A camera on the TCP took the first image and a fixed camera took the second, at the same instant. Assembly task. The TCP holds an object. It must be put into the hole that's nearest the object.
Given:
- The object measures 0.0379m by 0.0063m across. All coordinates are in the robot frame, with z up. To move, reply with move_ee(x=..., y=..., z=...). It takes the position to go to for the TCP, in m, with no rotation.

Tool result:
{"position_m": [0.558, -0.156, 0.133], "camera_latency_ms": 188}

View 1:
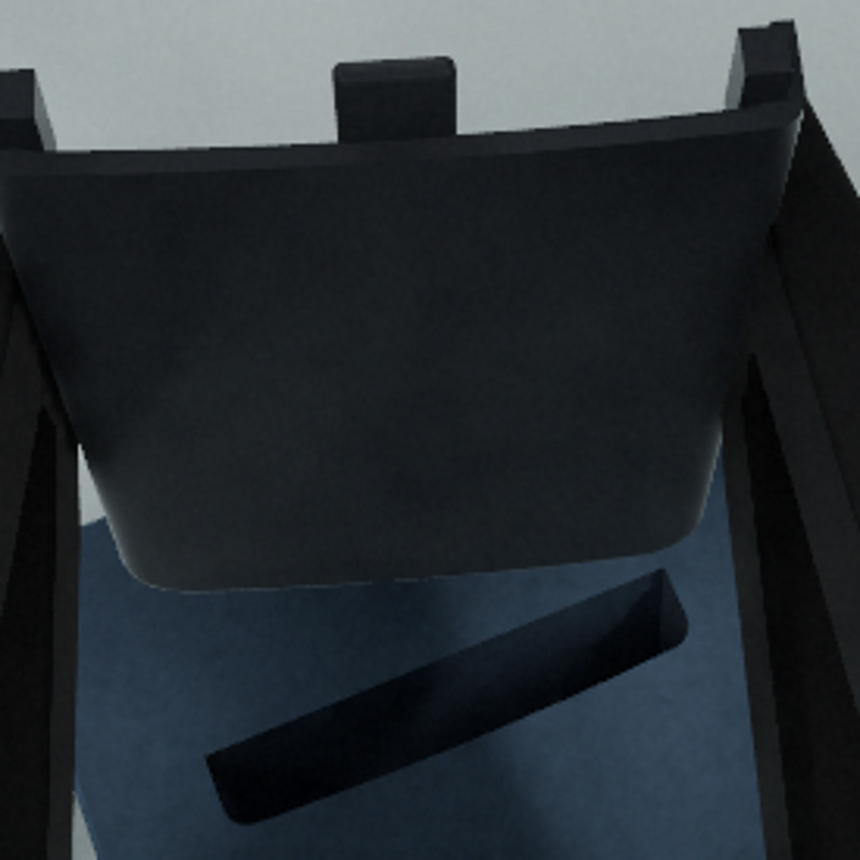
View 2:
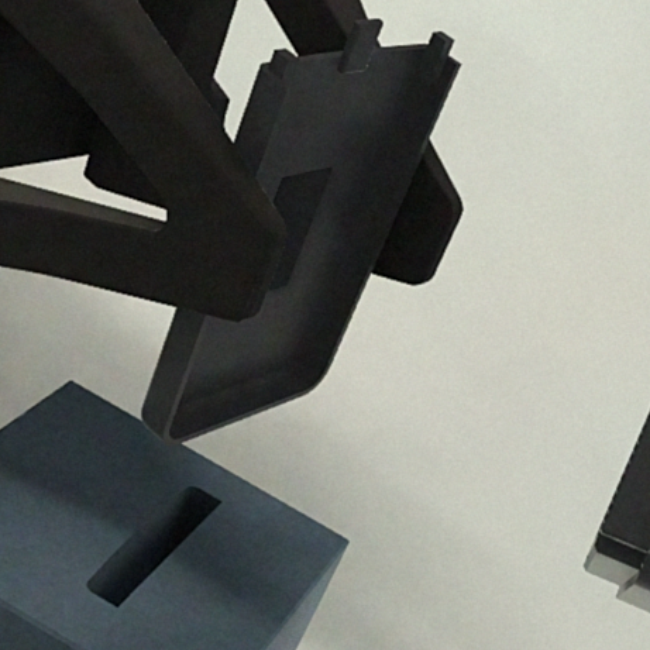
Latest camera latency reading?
188 ms
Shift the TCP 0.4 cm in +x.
move_ee(x=0.562, y=-0.156, z=0.133)
